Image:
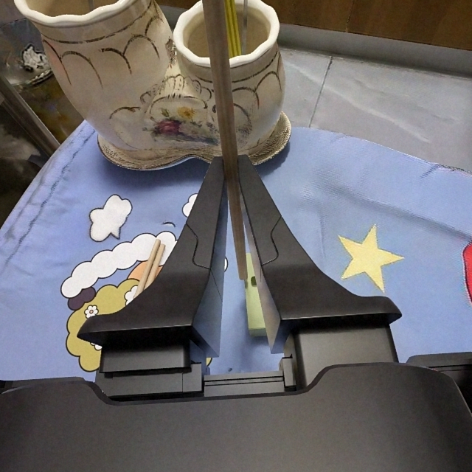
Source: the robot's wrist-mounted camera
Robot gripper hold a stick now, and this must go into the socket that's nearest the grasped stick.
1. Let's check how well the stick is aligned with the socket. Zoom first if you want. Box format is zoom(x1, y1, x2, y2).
zoom(190, 230, 290, 330)
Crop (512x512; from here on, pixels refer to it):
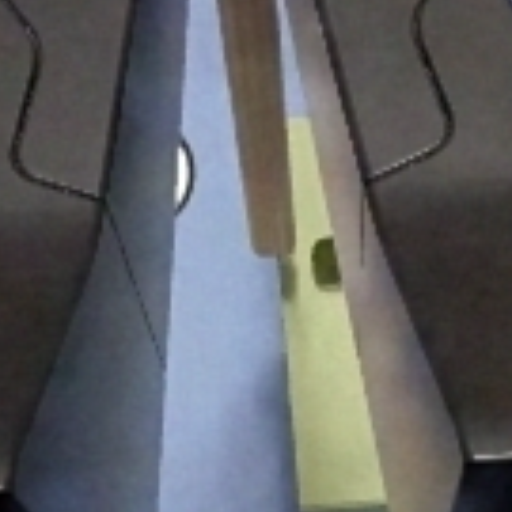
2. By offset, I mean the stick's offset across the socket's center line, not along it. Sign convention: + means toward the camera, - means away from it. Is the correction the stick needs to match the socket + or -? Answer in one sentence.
The correction is +.
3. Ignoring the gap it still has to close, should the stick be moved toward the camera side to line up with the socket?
Yes
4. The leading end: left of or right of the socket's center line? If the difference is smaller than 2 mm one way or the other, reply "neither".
left
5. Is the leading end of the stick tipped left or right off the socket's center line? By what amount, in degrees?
2° left
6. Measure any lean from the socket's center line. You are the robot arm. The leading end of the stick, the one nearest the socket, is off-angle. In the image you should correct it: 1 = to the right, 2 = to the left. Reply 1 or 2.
1
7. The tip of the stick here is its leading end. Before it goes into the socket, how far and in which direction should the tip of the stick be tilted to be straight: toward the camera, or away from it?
2° away from the camera
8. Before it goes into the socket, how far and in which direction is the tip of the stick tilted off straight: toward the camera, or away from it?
2° toward the camera
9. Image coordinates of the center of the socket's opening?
(341, 263)
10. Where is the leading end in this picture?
(273, 237)
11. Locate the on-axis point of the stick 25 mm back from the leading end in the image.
(265, 167)
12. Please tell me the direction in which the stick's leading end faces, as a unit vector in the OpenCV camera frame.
[0.06, 0.46, 0.89]
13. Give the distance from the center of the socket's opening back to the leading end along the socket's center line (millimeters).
11.0
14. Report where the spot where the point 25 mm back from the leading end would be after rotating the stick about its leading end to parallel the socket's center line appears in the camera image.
(260, 175)
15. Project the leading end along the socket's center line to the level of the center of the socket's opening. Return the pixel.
(278, 261)
